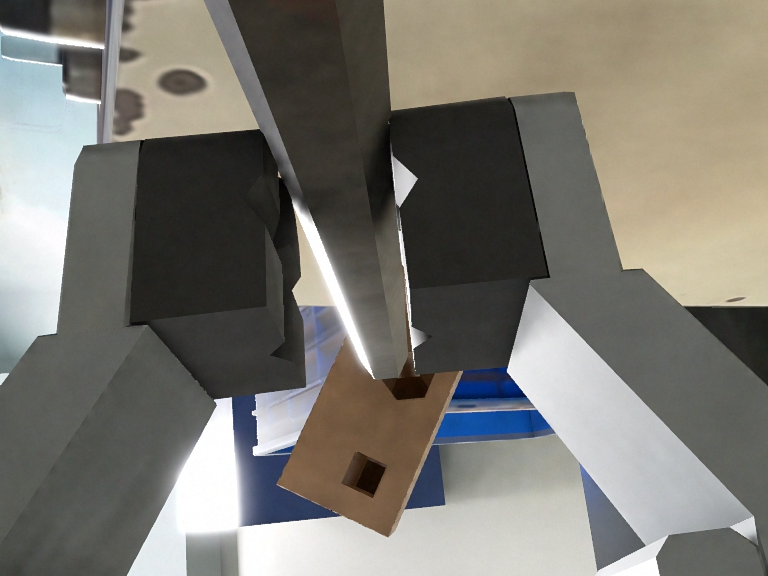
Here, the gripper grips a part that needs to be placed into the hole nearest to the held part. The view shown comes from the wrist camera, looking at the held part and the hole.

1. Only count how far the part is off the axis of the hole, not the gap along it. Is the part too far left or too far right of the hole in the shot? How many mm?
Left, 5 mm
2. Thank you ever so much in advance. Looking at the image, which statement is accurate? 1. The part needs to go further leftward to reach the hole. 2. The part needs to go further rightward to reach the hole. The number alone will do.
2
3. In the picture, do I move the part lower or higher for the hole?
Move it lower in the picture.
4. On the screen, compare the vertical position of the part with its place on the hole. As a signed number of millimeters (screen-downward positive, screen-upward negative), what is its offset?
-2 mm
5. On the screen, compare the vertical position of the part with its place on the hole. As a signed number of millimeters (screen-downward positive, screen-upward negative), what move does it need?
+2 mm
